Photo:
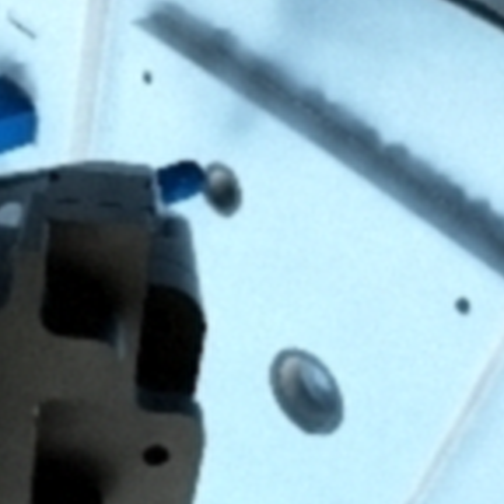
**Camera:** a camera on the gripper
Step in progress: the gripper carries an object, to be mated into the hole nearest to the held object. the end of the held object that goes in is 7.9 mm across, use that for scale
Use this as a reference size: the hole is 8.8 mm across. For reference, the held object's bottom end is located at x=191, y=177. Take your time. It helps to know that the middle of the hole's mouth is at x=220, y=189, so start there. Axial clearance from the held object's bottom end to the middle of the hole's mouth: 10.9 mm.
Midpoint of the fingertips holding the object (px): x=115, y=203
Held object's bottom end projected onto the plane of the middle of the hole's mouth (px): x=228, y=163
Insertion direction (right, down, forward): [0.76, -0.30, 0.57]
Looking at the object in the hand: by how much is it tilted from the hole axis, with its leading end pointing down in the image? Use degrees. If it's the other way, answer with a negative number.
1
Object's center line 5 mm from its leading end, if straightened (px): x=173, y=184
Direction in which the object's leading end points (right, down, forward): [0.67, -0.25, 0.69]
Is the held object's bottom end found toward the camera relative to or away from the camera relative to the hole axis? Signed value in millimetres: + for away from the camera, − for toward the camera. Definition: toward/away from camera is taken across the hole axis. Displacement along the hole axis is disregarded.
-5.3
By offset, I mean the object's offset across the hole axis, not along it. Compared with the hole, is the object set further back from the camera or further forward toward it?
Further forward
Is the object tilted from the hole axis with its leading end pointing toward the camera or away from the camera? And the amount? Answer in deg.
Unclear from this view: probably between 4° away and 34° away. I'd look again from closer, or from another side.
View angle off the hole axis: 50°
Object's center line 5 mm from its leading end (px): x=175, y=183
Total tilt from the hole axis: 9°
